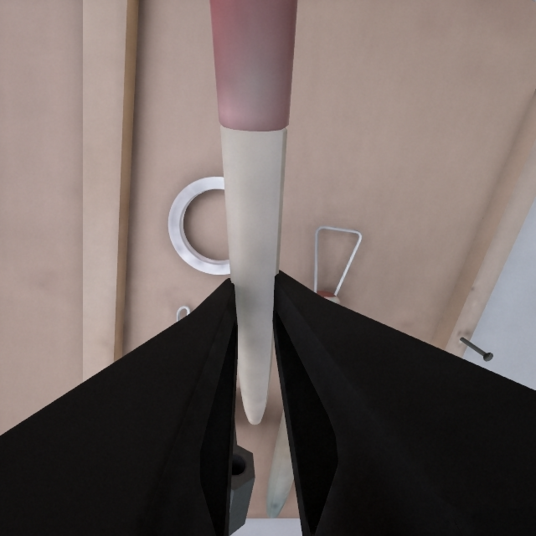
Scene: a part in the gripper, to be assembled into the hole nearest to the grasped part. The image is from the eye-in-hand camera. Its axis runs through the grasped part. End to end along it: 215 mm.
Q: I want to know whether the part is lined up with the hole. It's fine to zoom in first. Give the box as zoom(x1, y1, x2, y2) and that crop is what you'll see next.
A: zoom(160, 320, 360, 520)
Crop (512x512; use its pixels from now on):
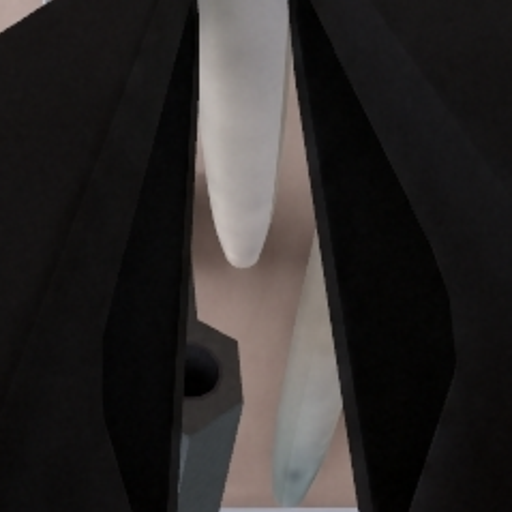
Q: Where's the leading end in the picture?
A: (242, 255)
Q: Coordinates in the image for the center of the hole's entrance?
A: (188, 370)
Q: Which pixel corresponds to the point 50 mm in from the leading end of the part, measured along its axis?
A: (241, 137)
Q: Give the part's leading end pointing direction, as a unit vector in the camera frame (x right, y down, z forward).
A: [-0.03, 0.78, 0.63]
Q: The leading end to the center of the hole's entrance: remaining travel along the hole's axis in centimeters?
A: 3.54 cm
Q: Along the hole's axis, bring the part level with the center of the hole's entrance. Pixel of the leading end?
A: (218, 372)
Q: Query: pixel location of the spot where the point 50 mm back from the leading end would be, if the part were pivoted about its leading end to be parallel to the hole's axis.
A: (282, 61)
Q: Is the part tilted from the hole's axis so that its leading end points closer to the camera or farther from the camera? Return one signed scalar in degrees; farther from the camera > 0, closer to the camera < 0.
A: 23.5
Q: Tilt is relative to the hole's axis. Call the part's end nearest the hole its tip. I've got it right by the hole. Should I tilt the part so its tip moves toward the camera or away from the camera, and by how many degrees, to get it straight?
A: Tip toward the camera, 23.5°
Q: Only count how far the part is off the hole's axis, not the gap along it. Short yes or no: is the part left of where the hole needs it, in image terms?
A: No
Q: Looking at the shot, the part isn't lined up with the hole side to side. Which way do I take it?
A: Left
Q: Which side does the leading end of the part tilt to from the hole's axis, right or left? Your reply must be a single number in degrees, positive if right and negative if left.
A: 5.8
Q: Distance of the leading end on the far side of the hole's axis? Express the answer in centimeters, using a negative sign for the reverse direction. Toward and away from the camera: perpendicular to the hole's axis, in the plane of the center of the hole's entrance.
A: 0.09
